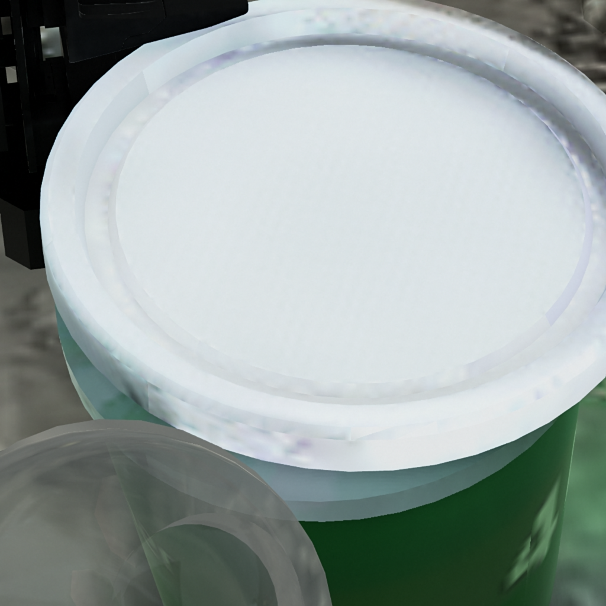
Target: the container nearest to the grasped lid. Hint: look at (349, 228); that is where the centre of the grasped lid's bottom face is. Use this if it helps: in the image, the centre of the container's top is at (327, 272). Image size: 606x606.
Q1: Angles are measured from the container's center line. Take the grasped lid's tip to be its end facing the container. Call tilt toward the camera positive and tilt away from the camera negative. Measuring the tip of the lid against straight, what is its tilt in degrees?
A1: +2.6°
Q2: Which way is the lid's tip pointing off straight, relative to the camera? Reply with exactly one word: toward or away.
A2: toward
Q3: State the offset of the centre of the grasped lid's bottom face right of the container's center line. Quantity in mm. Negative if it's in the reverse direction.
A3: 9.1
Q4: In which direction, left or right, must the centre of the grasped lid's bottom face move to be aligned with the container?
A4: left
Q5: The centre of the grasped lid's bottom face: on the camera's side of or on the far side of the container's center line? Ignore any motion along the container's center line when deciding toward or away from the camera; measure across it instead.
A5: far side
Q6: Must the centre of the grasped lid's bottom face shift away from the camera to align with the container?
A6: no
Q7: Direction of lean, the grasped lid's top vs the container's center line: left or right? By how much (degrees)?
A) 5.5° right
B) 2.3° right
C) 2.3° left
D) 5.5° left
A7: A
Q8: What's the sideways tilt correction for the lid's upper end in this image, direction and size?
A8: Left, 5.5°
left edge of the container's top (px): (53, 298)
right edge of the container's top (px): (602, 246)
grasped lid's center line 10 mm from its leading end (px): (350, 208)
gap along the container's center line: 14.3 mm
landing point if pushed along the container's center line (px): (351, 254)
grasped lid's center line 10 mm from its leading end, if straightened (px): (347, 209)
